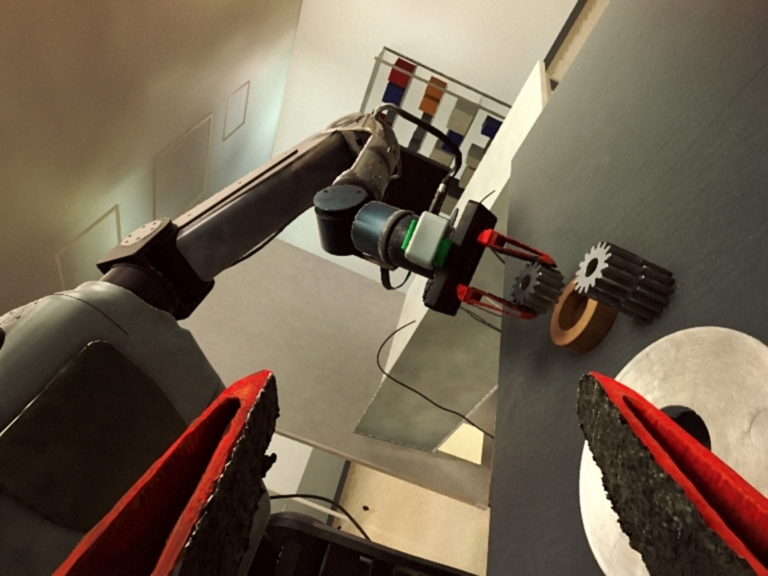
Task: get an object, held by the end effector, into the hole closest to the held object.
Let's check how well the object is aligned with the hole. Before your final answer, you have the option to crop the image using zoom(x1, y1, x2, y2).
zoom(480, 240, 610, 370)
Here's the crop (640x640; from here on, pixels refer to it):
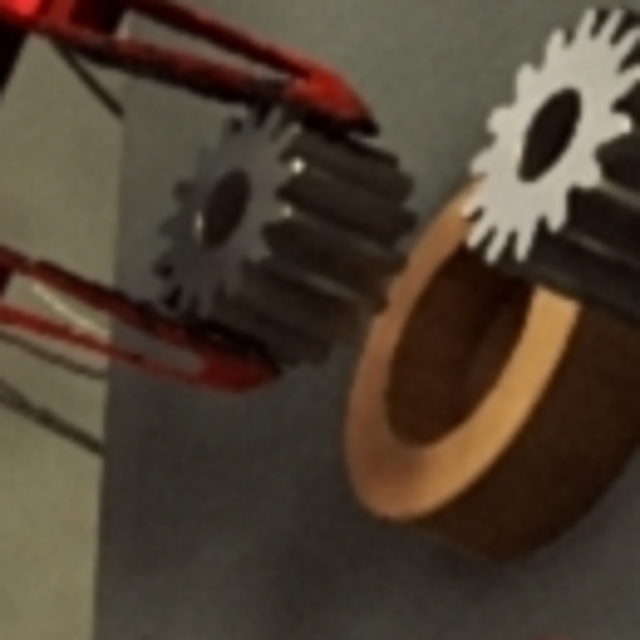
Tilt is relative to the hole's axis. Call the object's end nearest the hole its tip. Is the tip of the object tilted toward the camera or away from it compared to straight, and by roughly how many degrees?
Away from the camera, 9°
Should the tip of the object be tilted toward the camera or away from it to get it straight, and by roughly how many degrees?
Toward the camera, 9°
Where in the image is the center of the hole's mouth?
[457, 334]
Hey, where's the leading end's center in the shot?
[339, 261]
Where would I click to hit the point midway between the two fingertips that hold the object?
[327, 253]
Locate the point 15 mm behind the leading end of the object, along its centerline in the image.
[270, 230]
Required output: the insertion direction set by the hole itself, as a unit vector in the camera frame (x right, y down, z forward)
[0.92, 0.40, 0.07]
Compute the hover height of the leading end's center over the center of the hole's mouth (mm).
24.4
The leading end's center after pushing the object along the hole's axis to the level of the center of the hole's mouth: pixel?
[458, 314]
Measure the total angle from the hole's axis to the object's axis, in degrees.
9
